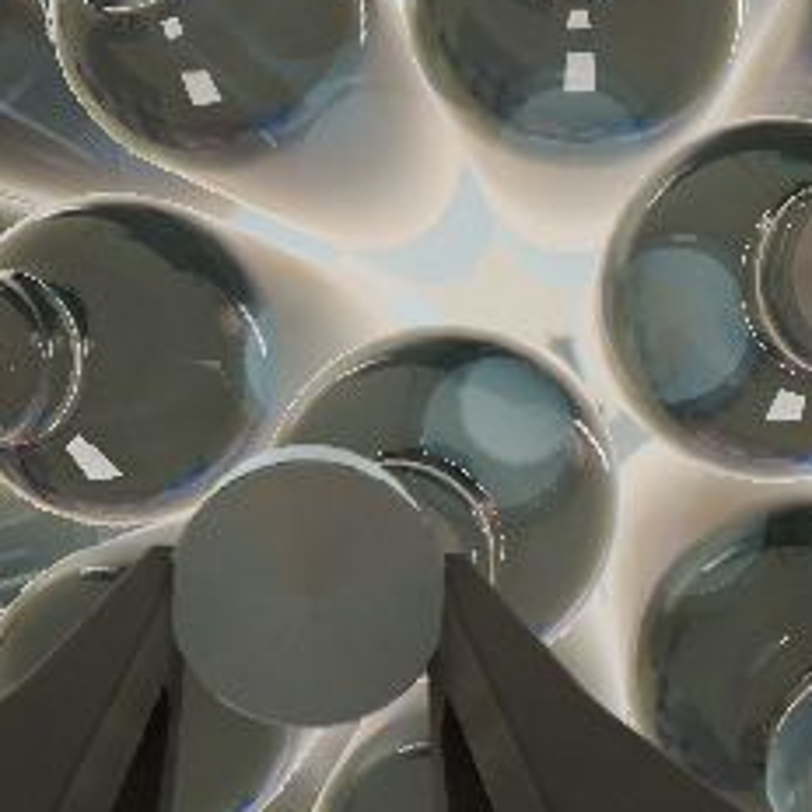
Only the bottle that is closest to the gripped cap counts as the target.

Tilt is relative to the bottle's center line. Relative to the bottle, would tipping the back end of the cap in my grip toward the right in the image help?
No

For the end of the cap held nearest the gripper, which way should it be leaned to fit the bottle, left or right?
left

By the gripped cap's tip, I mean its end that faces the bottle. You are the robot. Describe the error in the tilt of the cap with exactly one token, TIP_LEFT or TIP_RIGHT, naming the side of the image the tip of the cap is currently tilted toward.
TIP_LEFT

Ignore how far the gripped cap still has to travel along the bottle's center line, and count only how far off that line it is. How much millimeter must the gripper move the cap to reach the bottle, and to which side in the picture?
7 mm to the right

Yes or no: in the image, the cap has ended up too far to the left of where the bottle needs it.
Yes

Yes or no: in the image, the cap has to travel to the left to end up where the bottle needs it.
No

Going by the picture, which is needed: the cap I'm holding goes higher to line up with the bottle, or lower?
lower
